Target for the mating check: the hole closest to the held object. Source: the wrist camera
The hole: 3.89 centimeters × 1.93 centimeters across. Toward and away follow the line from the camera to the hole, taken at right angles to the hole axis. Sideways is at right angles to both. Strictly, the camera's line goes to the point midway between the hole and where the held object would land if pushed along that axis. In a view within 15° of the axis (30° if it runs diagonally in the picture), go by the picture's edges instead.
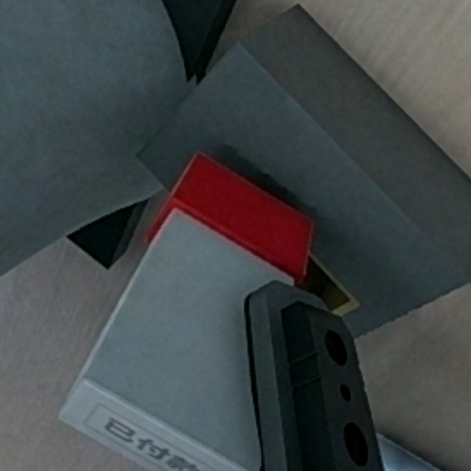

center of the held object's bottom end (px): (241,206)
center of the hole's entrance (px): (286,266)
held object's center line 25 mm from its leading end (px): (217,271)
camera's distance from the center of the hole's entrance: 17.1 cm
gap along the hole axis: 10 mm
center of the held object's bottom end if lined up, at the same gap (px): (274,288)
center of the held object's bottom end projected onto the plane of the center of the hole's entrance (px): (255,187)

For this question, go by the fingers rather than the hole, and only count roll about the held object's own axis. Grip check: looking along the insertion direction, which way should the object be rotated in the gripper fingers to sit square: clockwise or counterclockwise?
Clockwise

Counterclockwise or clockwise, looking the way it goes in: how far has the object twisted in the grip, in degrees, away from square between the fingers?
counterclockwise, 16.2 degrees

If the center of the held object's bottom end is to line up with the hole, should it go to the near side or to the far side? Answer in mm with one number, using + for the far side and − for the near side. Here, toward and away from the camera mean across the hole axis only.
19

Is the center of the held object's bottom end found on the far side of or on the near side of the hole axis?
near side

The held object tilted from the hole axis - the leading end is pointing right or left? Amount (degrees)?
left, 12.7°

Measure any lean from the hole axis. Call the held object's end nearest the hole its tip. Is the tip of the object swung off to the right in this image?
No.

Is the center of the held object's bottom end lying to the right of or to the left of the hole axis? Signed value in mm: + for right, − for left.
-21

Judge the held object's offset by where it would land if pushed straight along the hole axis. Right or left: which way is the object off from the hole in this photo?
It's off to the left.

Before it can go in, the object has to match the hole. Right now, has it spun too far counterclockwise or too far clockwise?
counterclockwise

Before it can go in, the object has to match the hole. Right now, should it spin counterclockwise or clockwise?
clockwise
